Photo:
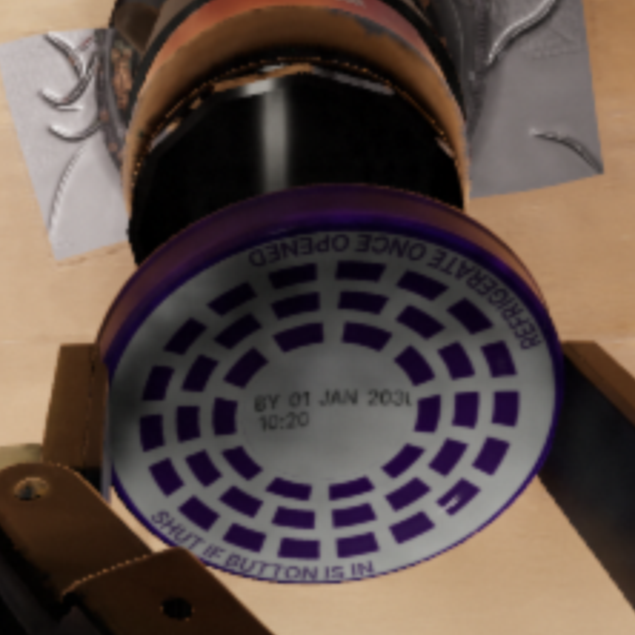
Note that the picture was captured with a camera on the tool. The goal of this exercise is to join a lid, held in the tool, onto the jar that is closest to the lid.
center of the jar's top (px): (295, 238)
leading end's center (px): (318, 383)
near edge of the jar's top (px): (282, 72)
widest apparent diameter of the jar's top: 344 px
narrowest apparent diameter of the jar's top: 312 px
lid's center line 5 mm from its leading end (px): (324, 406)
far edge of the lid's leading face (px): (326, 548)
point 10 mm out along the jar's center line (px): (296, 260)
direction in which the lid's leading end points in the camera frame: [0.00, -0.49, 0.87]
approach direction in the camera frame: [0.13, -0.33, 0.94]
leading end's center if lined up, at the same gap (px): (301, 341)
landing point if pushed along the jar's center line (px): (309, 274)

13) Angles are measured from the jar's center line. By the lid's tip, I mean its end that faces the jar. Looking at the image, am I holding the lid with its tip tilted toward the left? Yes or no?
Yes

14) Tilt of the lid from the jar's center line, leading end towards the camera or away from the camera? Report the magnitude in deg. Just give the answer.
towards, 10.7°

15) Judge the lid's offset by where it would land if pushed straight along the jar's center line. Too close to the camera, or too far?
Too far.

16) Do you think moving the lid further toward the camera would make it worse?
No

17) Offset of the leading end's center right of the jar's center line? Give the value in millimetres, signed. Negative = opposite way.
2

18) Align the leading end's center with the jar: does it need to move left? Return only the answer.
yes
